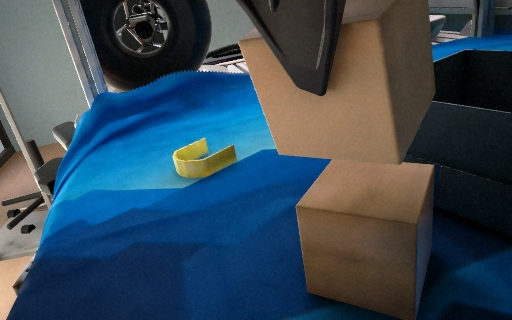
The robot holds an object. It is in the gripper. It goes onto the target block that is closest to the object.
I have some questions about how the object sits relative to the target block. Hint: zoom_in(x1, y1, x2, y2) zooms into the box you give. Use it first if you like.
zoom_in(212, 0, 512, 300)
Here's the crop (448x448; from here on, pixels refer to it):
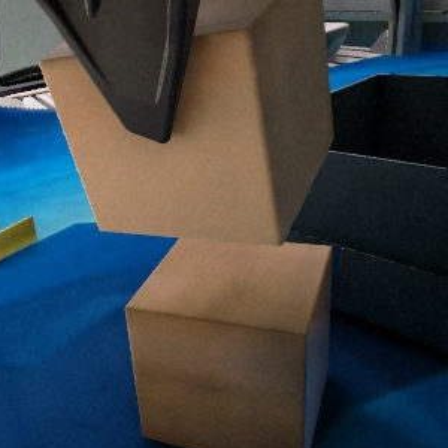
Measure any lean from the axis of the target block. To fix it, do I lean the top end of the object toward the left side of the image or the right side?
Right side
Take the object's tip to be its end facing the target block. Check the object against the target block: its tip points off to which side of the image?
Right
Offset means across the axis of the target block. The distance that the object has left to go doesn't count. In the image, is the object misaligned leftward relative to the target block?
Yes
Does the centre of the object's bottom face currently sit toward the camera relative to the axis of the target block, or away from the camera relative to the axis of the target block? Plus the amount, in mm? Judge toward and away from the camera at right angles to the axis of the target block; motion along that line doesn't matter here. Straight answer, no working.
Toward, 1.3 mm
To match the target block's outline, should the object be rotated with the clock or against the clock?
against
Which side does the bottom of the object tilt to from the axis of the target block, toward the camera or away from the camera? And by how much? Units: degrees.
Away, 10°
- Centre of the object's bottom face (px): x=216, y=185
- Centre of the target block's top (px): x=232, y=275
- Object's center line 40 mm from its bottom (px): x=191, y=71
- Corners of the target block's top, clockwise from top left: x=181, y=232, x=333, y=245, x=307, y=336, x=122, y=307
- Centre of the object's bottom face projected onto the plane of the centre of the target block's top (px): x=221, y=277
